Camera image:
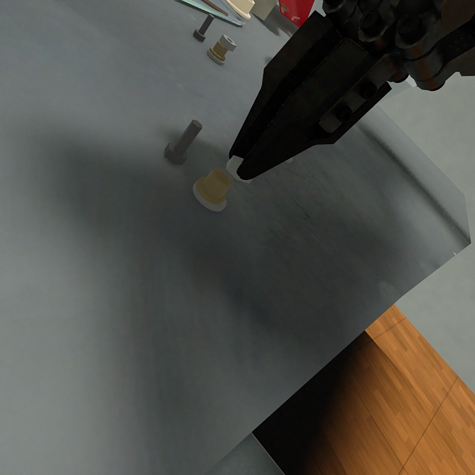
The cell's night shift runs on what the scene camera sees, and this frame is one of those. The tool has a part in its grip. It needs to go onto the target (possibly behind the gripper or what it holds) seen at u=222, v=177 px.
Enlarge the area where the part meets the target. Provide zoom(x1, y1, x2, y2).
zoom(170, 120, 270, 220)
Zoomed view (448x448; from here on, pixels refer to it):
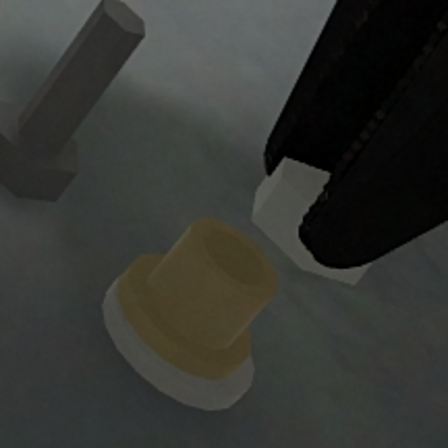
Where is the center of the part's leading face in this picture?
(305, 237)
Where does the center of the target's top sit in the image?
(235, 257)
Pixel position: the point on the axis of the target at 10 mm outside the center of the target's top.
(301, 180)
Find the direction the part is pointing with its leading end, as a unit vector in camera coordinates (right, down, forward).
[-0.55, 0.67, 0.50]
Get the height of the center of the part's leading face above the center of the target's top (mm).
4.4 mm
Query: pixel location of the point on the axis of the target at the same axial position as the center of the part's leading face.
(263, 224)
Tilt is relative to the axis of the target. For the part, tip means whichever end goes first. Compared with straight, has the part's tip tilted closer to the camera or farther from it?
Closer to the camera.
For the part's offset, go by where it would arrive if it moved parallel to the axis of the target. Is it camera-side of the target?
No.
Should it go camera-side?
Yes.
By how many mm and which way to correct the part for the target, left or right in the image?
3.6 mm left
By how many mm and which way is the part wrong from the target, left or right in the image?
3.6 mm right
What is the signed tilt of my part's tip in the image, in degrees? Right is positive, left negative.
5°
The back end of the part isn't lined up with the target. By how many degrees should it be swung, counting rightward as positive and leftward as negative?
+5°
